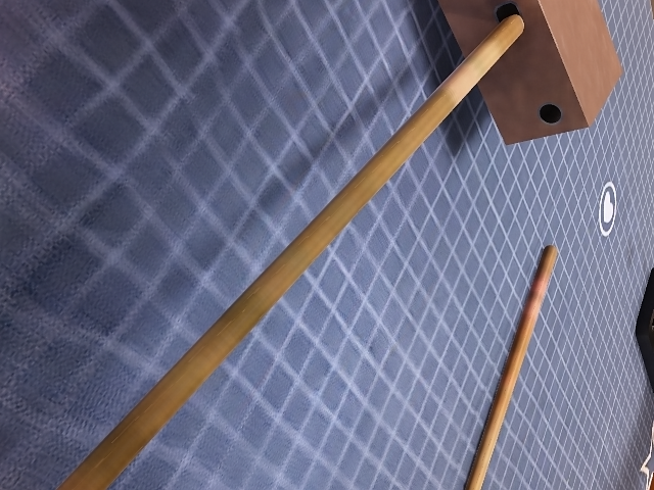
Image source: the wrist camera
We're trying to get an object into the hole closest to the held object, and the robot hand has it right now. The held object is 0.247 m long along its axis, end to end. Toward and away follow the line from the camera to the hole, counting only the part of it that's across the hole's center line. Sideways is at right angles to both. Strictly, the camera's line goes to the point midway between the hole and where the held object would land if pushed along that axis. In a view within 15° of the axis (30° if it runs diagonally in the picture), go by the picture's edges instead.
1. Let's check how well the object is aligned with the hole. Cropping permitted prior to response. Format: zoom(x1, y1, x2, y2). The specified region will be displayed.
zoom(460, 0, 570, 110)
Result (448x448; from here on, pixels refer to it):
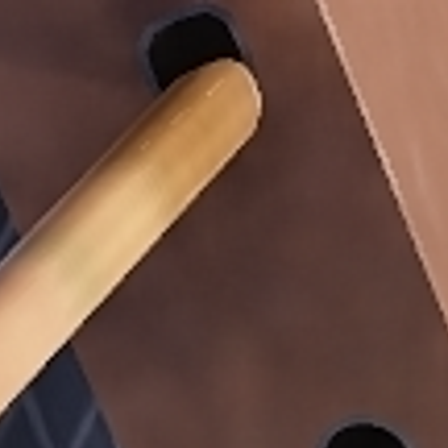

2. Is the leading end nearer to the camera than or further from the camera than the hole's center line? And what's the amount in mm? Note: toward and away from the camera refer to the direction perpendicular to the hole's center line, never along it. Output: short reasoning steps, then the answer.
Leading end at x=228, y=91, hole at x=196, y=63
Gap along the axis ≈ 4.6 mm
Pushed straight in, it lands at x=248, y=68
Its miss has a component of 32.0 px nearer to the camera
Scale that way ≈ 11.19 px/mm
Offset = 32.0 / 11.19 = 2.9 mm
=> Nearer, 2.9 mm

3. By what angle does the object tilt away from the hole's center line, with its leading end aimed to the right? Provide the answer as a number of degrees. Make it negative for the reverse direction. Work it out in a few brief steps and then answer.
Leading end at x=228, y=91
30 mm back along its center line: x=77, y=253
If it were straight, that would be at x=82, y=255
The difference has a component of 4.9 px to the left
At about 12.94 px/mm, that's 4.9 / 12.94 = 0.4 mm
Its rear end leans asin(0.4 / 30) = 1° that way, so its leading end points to the right
=> 1
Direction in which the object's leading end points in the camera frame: [0.56, -0.62, 0.55]
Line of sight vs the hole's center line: 31°
